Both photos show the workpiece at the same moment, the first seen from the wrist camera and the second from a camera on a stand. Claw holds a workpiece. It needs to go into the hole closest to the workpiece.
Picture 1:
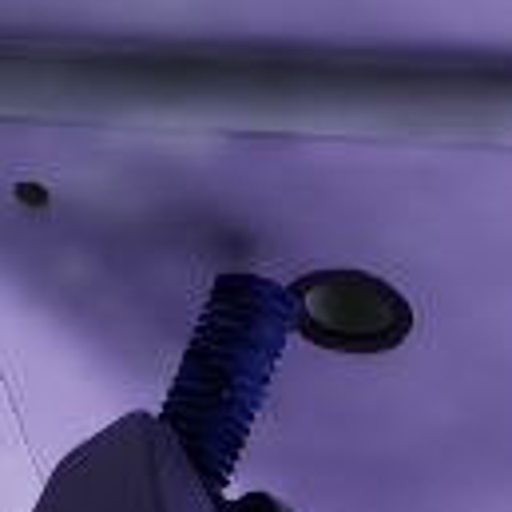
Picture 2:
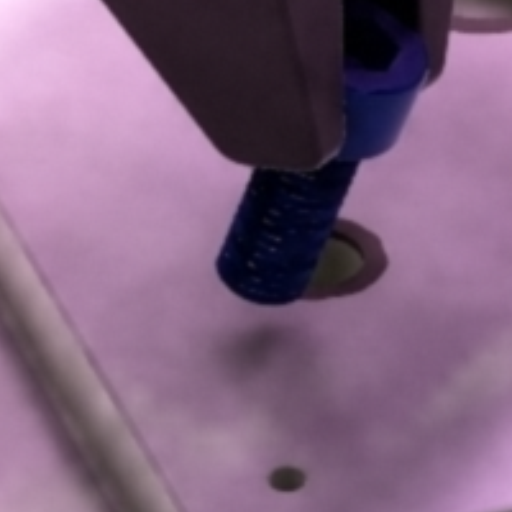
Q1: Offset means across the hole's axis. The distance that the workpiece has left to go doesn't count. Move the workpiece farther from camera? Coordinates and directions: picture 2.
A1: Yes
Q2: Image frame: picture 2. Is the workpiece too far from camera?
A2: No
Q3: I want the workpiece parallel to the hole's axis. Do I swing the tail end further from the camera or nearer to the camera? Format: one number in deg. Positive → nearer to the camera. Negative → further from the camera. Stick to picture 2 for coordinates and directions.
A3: -6
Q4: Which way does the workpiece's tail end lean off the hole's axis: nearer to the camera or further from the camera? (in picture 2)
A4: Nearer
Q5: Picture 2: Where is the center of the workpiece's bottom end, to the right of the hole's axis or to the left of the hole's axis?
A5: Left
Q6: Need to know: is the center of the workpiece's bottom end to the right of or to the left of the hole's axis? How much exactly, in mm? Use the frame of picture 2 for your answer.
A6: 4.8 mm left
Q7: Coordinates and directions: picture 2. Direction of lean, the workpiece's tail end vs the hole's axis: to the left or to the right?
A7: Right
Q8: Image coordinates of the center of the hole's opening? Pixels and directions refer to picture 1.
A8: (347, 312)
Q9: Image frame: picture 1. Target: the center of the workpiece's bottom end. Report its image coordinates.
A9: (258, 292)
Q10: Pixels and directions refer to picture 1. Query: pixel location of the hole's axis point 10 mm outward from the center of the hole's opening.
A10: (328, 397)
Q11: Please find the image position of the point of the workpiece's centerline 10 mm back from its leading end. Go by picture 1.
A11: (218, 389)
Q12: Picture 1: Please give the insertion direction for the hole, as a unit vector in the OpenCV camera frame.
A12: [0.23, -0.68, 0.70]
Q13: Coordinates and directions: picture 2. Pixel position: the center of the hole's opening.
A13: (314, 257)
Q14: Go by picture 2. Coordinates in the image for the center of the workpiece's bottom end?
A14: (260, 276)
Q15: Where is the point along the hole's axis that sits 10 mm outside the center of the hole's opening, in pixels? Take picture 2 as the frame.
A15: (315, 165)
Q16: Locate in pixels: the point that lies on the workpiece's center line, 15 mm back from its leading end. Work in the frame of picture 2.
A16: (311, 153)
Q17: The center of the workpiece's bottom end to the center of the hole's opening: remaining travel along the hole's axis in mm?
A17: 4.6 mm
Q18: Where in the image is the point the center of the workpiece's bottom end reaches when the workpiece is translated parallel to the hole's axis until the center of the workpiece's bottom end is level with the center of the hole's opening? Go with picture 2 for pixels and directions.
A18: (260, 318)
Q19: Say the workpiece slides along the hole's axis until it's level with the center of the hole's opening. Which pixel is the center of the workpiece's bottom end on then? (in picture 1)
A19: (268, 254)
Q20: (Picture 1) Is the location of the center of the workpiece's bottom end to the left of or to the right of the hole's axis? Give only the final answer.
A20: Left
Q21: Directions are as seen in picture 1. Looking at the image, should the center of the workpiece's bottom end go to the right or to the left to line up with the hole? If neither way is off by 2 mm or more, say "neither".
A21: Right
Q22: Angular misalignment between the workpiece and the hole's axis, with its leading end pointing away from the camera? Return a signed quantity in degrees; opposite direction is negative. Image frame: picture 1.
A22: -16
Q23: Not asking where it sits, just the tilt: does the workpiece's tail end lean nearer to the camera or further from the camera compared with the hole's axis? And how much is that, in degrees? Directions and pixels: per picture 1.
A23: 16 degrees further
